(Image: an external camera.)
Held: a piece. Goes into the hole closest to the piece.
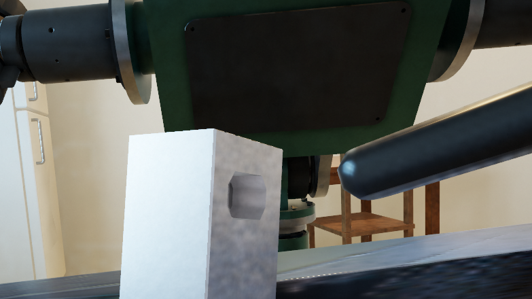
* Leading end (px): (346, 181)
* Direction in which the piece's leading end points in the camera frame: [-0.73, 0.31, 0.61]
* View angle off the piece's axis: 72°
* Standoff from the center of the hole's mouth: 24.2 mm
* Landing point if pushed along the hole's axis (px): (255, 180)
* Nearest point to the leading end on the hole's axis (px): (340, 200)

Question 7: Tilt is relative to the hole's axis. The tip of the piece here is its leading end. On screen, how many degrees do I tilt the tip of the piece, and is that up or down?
20°, up

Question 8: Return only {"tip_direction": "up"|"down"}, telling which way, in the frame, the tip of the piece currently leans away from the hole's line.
{"tip_direction": "down"}

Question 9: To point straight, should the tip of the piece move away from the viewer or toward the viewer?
toward

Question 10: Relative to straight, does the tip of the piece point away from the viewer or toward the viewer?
away

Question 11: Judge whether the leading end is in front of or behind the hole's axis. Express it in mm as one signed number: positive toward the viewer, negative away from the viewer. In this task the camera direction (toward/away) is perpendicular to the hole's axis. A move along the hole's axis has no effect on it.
-3.5

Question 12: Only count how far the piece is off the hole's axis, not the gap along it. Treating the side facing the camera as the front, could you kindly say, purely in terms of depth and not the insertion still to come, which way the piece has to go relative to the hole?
Toward the front
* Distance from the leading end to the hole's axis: 5.6 mm
